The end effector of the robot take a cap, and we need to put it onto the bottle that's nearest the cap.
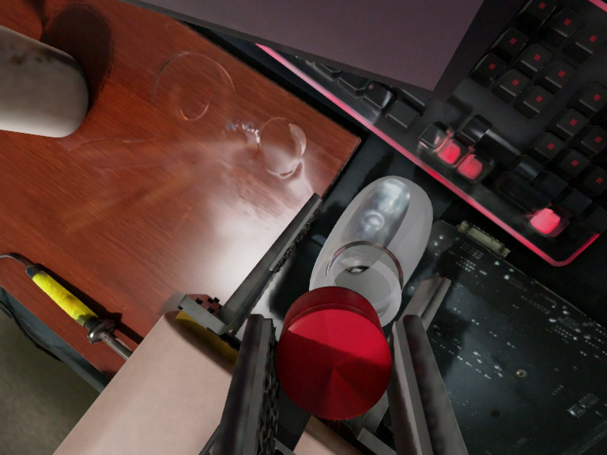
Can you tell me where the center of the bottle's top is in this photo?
(360, 294)

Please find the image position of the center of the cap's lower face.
(331, 334)

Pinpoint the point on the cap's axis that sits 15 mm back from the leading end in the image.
(333, 360)

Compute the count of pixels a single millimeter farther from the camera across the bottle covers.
3.0

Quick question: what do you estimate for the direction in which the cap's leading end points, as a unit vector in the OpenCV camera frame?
[0.07, -0.12, 0.99]

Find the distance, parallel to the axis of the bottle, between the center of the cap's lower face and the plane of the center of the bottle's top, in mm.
8.4 mm

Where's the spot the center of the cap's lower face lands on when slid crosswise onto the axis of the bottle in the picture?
(359, 303)

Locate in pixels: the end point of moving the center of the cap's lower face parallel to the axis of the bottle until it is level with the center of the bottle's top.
(335, 322)

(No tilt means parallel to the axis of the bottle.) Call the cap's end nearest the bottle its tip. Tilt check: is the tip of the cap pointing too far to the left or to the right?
left

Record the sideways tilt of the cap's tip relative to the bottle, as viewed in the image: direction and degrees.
Left, 9°

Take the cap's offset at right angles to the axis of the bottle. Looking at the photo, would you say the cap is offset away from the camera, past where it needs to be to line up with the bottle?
Yes

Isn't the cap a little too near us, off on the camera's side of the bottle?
No

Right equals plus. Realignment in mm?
5.6 mm

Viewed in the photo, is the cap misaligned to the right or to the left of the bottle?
Left

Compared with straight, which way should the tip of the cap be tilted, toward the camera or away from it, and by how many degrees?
Toward the camera, 3°
